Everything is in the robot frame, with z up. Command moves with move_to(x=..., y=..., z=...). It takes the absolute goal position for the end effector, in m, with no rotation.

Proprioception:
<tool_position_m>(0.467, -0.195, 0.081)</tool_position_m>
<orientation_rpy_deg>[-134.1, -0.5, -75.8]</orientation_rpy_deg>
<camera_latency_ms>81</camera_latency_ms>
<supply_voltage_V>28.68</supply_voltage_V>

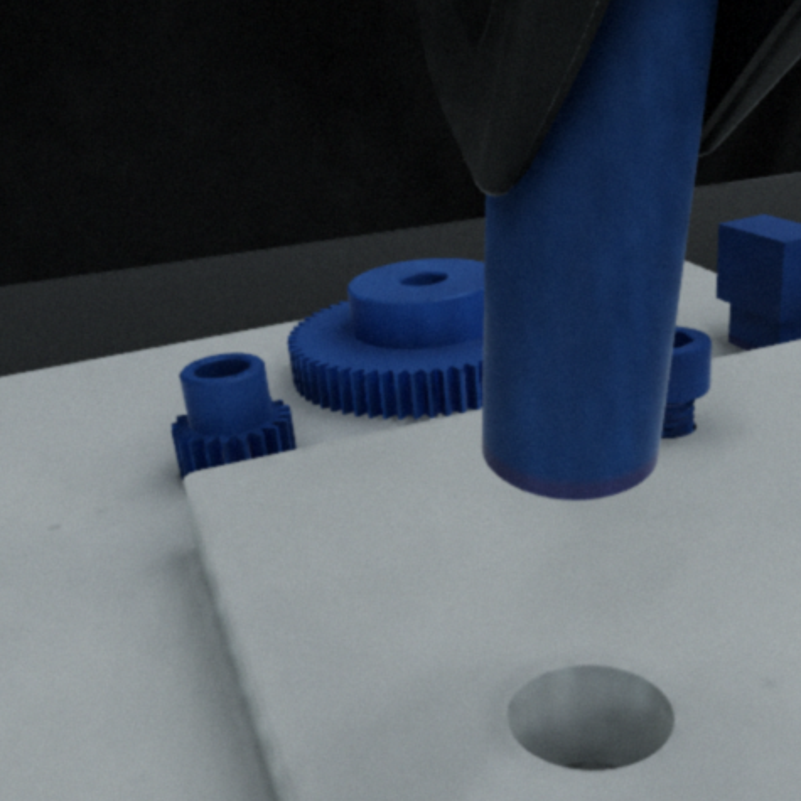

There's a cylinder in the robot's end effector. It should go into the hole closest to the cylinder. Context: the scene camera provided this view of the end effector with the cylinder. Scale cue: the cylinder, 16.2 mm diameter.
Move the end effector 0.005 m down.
move_to(x=0.467, y=-0.195, z=0.076)
